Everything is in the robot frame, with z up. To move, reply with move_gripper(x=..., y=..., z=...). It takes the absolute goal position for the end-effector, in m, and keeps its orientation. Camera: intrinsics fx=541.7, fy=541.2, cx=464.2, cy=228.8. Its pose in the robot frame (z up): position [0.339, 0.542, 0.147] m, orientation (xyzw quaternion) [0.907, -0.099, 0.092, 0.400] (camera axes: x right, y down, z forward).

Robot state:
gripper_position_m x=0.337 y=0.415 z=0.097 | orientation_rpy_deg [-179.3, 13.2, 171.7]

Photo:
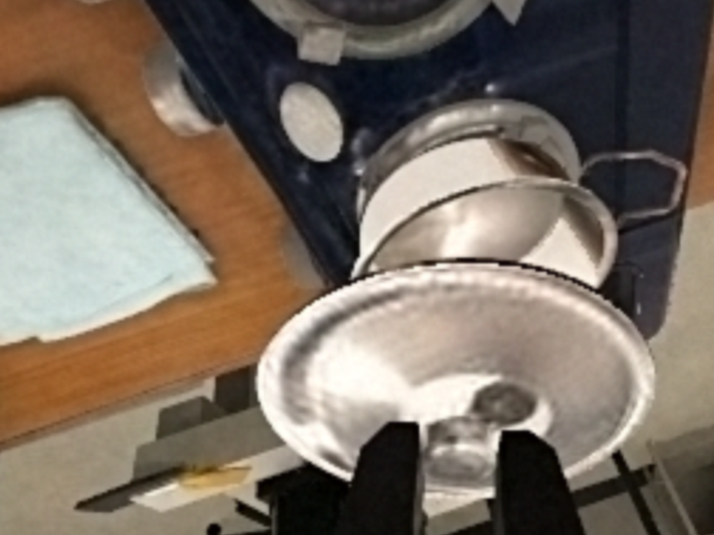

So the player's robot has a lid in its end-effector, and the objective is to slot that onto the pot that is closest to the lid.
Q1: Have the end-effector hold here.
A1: move_gripper(x=0.337, y=0.415, z=0.097)
